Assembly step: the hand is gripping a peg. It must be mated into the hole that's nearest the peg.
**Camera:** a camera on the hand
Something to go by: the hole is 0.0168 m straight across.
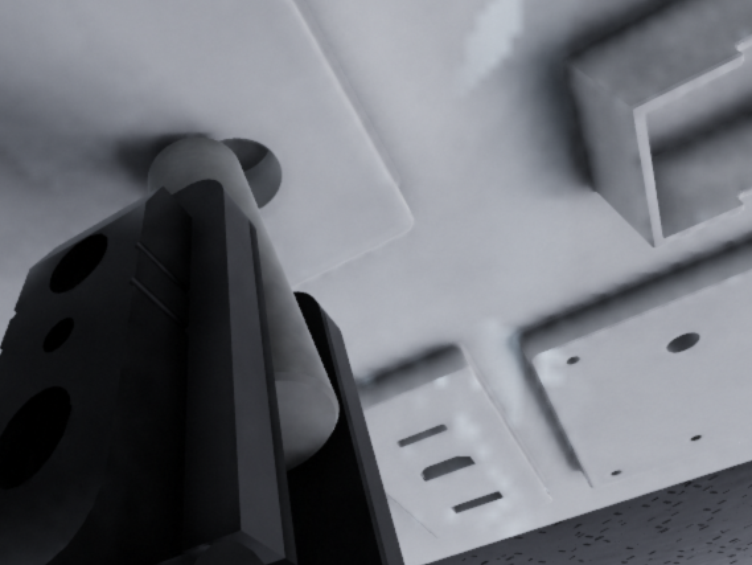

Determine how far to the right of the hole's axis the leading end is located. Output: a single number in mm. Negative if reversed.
-6.8
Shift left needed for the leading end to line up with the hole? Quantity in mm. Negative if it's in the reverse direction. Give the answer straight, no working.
-6.8
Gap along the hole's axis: 2.1 mm
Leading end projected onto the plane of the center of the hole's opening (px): [195, 171]
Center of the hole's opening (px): [234, 179]
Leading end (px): [195, 178]
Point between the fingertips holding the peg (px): [213, 327]
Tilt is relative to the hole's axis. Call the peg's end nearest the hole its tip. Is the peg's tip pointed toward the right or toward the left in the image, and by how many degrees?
Toward the left, 7°
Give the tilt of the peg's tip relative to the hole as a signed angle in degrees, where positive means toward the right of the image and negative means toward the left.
-7°
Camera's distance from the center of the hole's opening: 9.6 cm
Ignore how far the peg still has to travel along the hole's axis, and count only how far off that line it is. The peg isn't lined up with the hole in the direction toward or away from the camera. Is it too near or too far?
Too near
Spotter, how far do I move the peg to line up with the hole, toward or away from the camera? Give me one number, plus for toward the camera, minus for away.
-2.3 mm
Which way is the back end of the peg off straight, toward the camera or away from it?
Toward the camera, by 5°.
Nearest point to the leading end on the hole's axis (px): [235, 186]
